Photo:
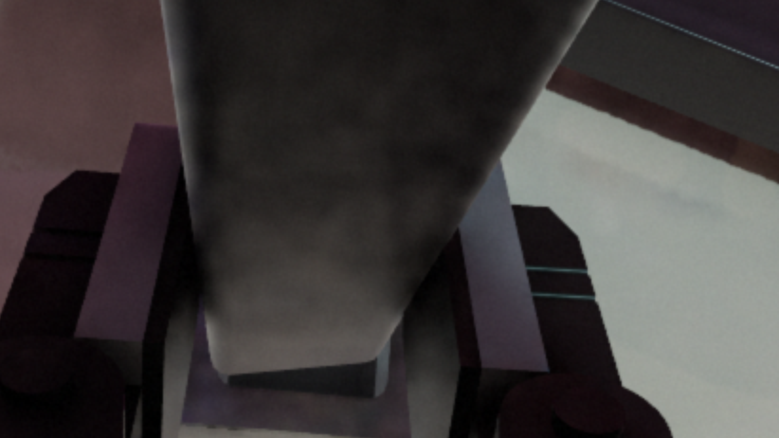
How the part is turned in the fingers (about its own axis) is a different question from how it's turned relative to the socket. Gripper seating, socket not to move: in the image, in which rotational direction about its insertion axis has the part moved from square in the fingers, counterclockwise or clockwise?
Counterclockwise

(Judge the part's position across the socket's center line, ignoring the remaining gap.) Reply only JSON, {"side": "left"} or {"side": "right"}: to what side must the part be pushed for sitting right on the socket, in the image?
{"side": "right"}

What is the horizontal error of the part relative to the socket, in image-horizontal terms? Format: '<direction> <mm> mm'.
left 2.5 mm

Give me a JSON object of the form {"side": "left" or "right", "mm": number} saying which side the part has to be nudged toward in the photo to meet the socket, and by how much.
{"side": "right", "mm": 2.5}

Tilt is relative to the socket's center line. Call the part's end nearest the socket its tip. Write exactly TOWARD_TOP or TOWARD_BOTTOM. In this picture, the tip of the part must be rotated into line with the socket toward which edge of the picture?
TOWARD_BOTTOM

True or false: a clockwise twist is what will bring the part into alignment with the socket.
True
